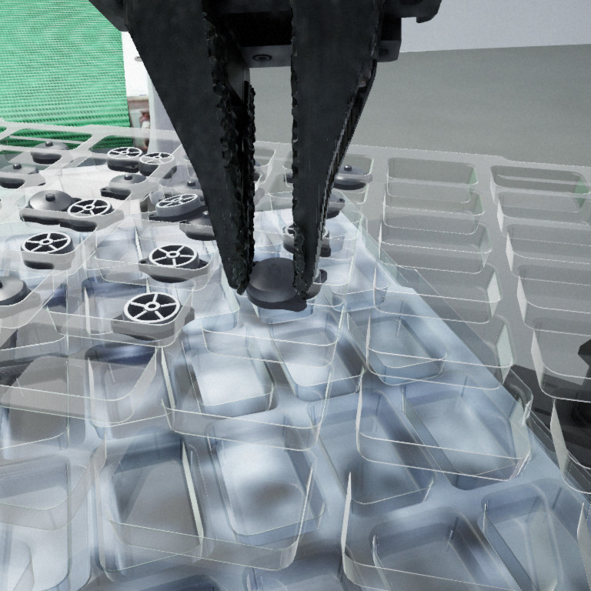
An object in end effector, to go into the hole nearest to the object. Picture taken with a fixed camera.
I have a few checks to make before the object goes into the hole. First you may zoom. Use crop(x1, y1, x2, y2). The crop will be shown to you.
crop(140, 160, 400, 420)
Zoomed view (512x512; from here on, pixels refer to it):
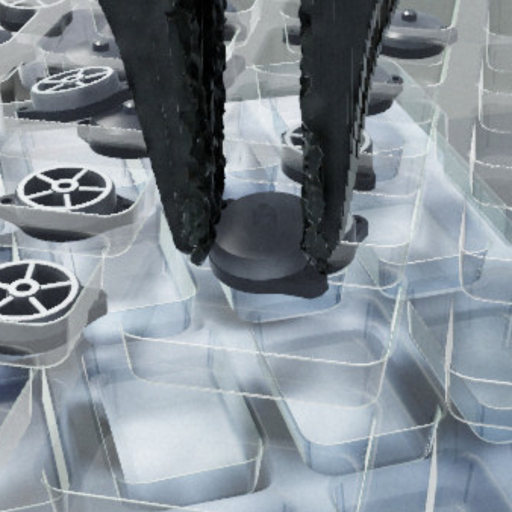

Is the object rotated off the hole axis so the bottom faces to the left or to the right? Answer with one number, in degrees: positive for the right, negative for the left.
6

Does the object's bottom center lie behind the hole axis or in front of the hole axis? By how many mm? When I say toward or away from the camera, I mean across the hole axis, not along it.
Behind, 4.4 mm

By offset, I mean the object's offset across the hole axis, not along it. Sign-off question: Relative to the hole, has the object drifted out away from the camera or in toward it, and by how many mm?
Out away from the camera, 4.4 mm

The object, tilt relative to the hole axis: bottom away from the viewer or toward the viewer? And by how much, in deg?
Away, 8°
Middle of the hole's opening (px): (264, 298)
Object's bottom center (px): (269, 253)
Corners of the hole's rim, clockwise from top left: (157, 241), (406, 268), (387, 366), (108, 332)
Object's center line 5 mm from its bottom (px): (265, 228)
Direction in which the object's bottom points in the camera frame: [0.08, 0.75, 0.65]
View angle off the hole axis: 55°
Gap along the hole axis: 5.7 mm
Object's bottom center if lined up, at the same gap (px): (264, 268)
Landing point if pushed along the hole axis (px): (269, 283)
